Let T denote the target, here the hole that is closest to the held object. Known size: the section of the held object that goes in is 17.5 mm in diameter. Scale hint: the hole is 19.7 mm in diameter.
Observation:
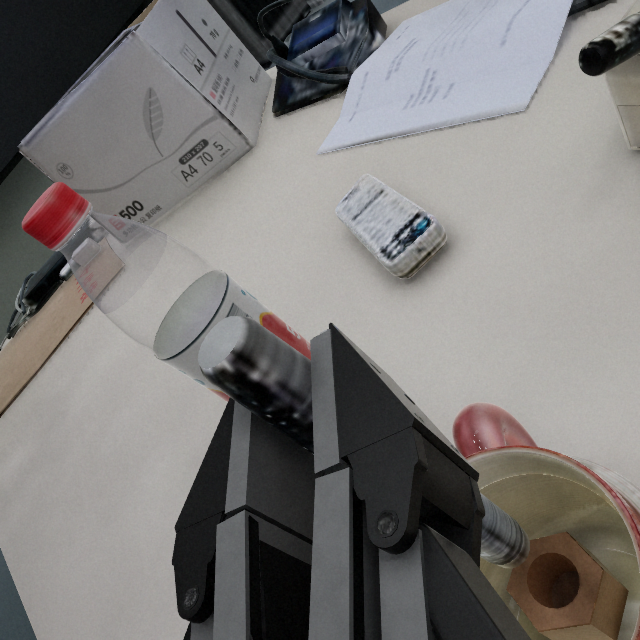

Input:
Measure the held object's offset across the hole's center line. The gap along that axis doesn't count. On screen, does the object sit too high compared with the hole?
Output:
Yes
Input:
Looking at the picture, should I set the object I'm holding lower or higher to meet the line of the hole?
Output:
lower
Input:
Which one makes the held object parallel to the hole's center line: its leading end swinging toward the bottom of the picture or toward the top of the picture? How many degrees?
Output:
2° down
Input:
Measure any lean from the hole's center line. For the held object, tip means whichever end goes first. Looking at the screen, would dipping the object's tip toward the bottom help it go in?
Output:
Yes
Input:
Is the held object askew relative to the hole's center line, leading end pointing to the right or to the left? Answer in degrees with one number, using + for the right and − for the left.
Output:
-1
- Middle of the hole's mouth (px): (552, 579)
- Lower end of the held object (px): (510, 546)
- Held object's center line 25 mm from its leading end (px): (478, 524)
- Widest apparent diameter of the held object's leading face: 43 px
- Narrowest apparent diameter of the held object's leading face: 40 px
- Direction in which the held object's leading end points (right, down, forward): [0.62, 0.53, 0.57]
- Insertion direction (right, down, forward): [0.64, 0.55, 0.54]
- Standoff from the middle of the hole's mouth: 23 mm
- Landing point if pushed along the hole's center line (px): (537, 566)
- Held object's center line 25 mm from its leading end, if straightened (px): (477, 522)
